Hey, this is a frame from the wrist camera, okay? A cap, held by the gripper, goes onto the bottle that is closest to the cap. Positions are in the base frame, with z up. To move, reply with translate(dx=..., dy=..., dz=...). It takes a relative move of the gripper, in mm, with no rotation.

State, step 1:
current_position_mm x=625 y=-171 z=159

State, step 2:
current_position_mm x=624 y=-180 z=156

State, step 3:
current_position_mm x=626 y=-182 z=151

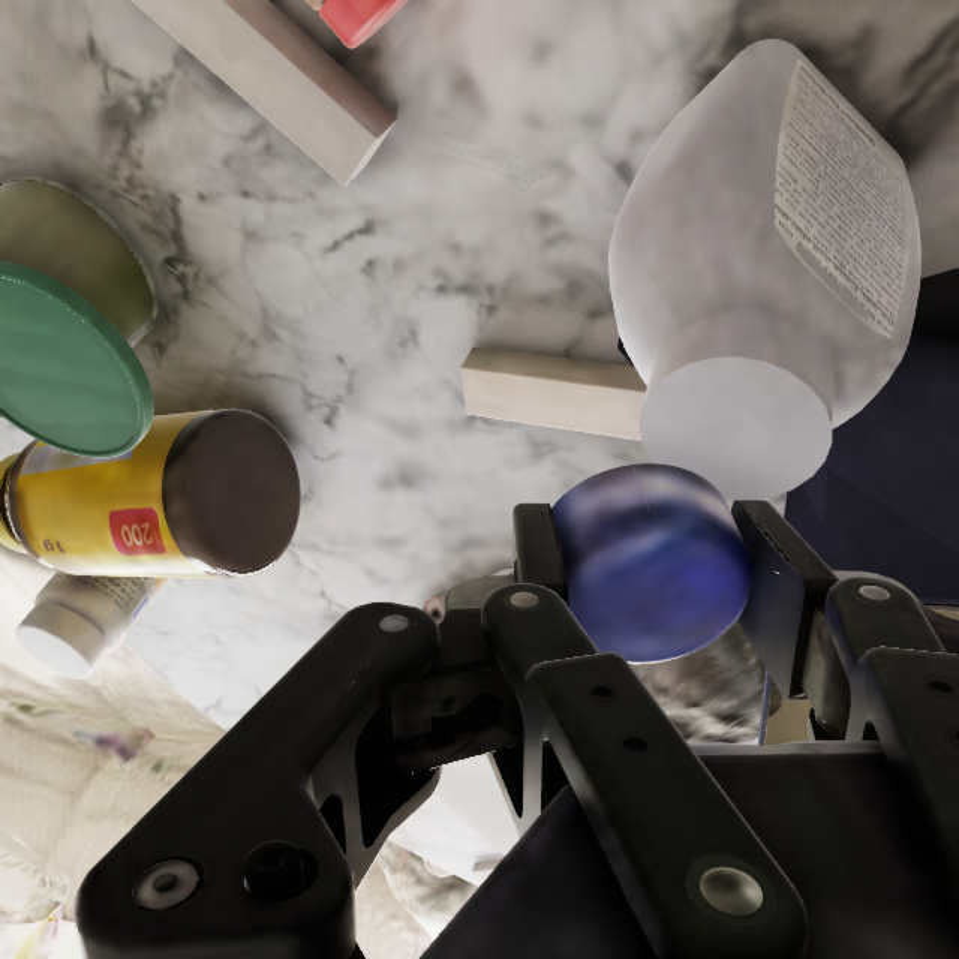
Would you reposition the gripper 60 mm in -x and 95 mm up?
translate(dx=-60, dy=0, dz=95)
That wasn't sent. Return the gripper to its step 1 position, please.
translate(dx=-1, dy=11, dz=8)
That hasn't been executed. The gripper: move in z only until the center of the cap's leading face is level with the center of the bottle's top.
translate(dx=0, dy=0, dz=-17)
